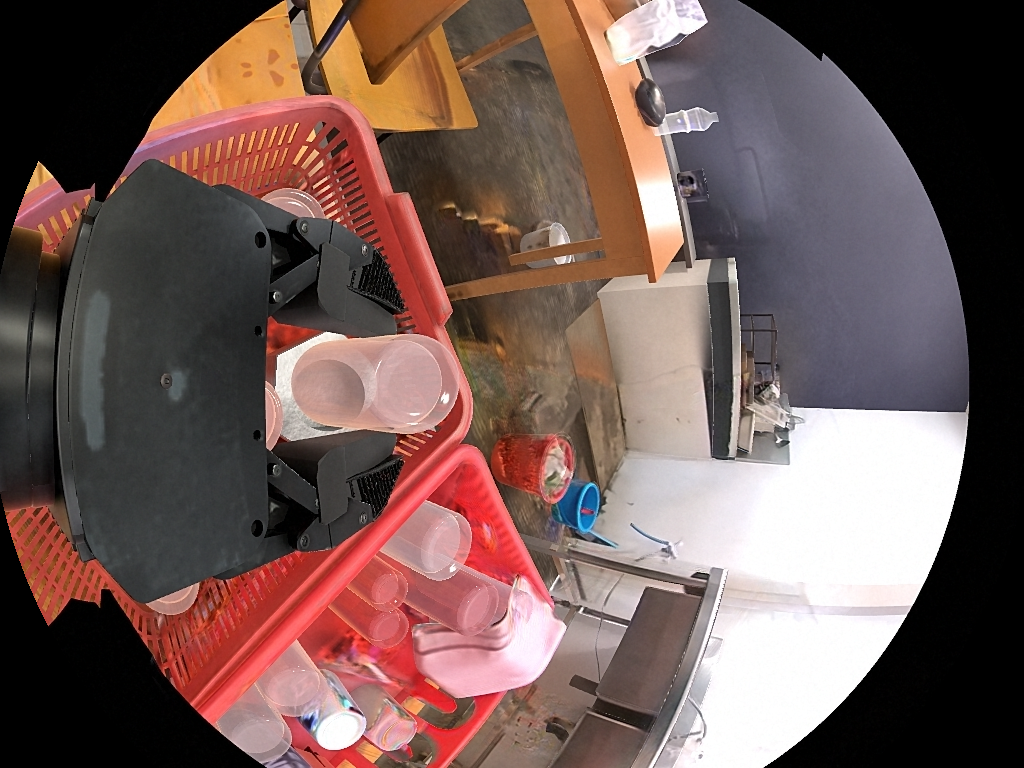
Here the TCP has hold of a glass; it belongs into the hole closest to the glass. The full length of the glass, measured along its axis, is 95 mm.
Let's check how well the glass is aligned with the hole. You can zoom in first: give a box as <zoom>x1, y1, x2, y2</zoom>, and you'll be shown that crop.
<zoom>200, 240, 530, 570</zoom>
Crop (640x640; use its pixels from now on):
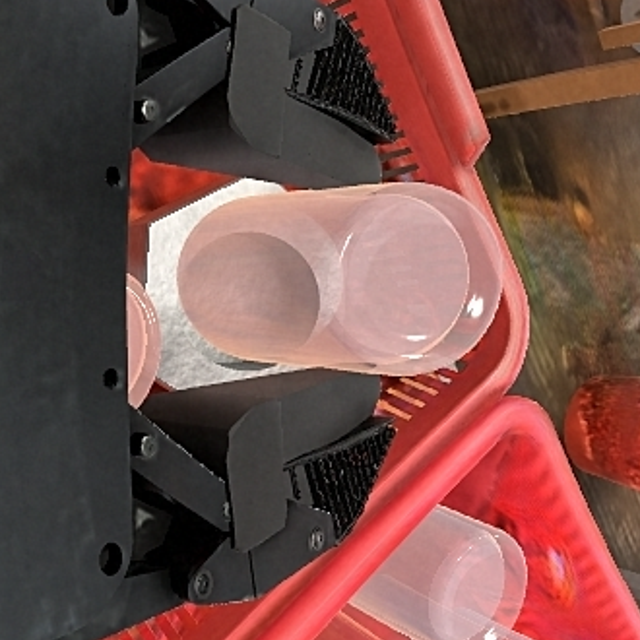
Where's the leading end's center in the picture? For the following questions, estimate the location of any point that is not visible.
(265, 278)
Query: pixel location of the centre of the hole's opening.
(251, 301)
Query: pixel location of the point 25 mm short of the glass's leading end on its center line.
(297, 279)
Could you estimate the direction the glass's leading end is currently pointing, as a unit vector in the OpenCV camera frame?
[-0.79, -0.02, 0.62]
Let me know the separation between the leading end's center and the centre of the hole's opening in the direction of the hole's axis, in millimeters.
53 mm
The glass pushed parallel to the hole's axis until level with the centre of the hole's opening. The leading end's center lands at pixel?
(210, 274)
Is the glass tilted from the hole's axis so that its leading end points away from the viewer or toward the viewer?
away
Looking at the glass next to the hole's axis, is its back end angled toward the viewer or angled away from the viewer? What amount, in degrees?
toward, 2°
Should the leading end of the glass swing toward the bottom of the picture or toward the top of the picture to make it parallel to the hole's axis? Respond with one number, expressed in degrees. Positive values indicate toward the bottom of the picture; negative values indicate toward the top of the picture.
0
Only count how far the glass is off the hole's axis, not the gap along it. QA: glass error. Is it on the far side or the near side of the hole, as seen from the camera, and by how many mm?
Near side, 20 mm
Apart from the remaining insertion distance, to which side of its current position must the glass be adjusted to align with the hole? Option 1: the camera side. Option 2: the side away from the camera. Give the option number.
2
